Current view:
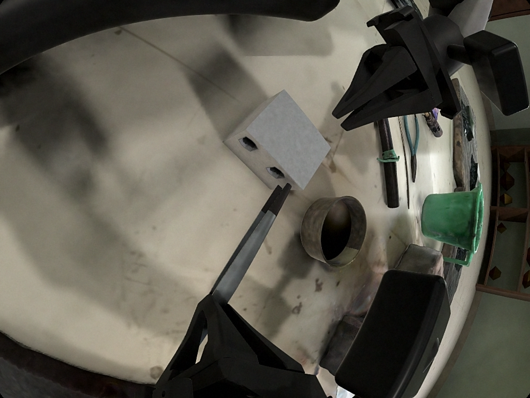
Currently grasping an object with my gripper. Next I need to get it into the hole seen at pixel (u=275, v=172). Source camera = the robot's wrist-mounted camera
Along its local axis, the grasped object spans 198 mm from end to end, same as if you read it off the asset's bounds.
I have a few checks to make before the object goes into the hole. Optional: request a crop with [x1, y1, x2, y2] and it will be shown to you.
[230, 150, 340, 260]
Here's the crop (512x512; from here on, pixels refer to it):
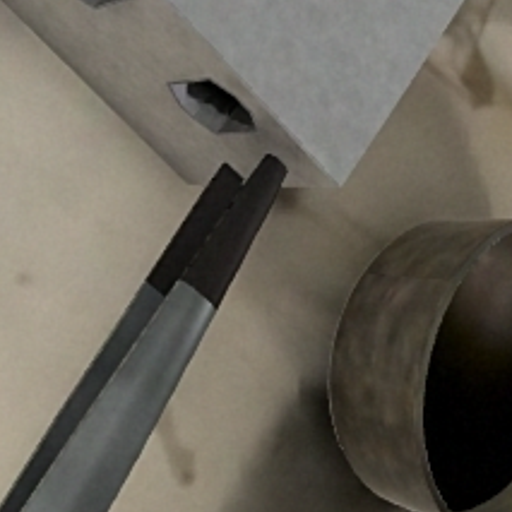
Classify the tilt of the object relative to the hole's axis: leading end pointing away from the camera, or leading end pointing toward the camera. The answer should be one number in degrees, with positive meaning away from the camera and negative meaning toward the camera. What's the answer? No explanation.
+6
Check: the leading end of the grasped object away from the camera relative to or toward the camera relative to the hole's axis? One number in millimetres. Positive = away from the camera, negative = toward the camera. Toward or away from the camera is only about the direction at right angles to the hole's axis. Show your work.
Leading end at (254, 167), hole at (213, 107)
Gap along the axis ≈ 4.0 mm
Pushed straight in, it lands at (266, 150)
Its miss has a component of 3.7 px away from the camera
Scale that way ≈ 2.06 px/mm
Offset = 3.7 / 2.06 = 1.8 mm
=> +1.8
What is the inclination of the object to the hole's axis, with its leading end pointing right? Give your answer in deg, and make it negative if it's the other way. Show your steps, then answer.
Leading end at (254, 167)
50 mm back along its center line: (124, 391)
If it were straight, that would be at (100, 382)
The difference has a component of 23.5 px right
At about 5.74 px/mm, that's 23.5 / 5.74 = 4.1 mm
Its tail end leans asin(4.1 / 50) = 5° that way, so its leading end points left
=> -5
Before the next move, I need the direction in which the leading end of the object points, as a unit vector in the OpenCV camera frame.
[0.48, -0.79, 0.38]
